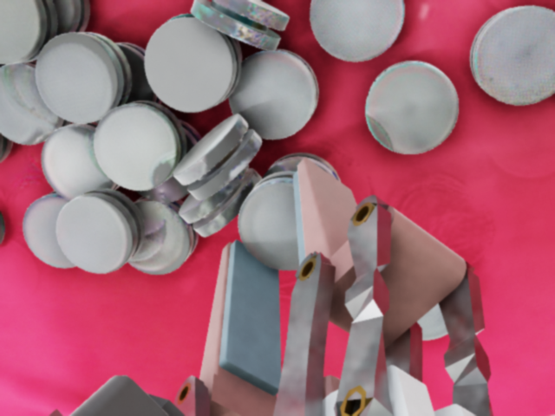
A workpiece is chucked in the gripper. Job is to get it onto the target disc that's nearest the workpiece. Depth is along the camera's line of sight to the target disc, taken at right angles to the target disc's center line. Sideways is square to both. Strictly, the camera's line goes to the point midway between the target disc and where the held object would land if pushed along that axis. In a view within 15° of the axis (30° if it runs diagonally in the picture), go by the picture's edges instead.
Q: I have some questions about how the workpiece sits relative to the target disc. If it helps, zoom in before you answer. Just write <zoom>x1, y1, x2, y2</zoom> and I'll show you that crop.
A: <zoom>230, 120, 400, 290</zoom>
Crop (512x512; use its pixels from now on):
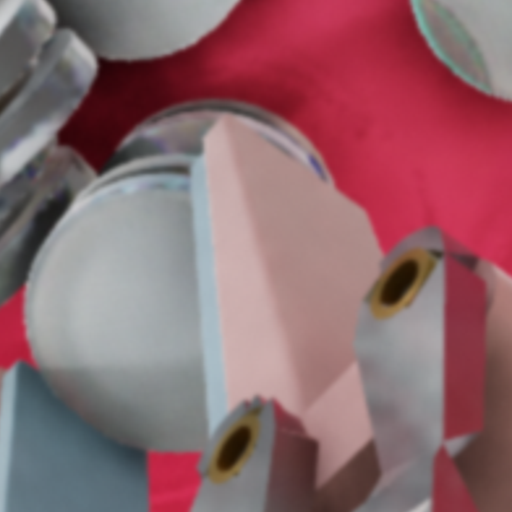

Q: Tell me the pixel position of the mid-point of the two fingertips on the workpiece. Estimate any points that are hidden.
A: (168, 312)

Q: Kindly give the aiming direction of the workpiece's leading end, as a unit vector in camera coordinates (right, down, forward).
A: [0.18, -0.35, 0.92]

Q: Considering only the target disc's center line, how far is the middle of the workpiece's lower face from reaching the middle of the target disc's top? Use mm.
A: 18 mm

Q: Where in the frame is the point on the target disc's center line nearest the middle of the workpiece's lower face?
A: (182, 285)

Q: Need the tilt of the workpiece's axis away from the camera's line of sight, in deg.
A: 23.0

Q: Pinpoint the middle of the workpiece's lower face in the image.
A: (183, 284)

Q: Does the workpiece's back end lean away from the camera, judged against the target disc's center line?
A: Yes

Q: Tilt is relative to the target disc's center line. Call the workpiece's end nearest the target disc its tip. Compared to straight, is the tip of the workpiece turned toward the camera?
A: Yes

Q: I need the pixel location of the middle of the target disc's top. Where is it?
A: (204, 243)

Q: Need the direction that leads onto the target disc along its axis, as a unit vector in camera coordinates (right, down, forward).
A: [0.17, -0.29, 0.94]

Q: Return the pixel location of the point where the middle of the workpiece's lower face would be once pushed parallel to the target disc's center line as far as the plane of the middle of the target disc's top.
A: (205, 241)
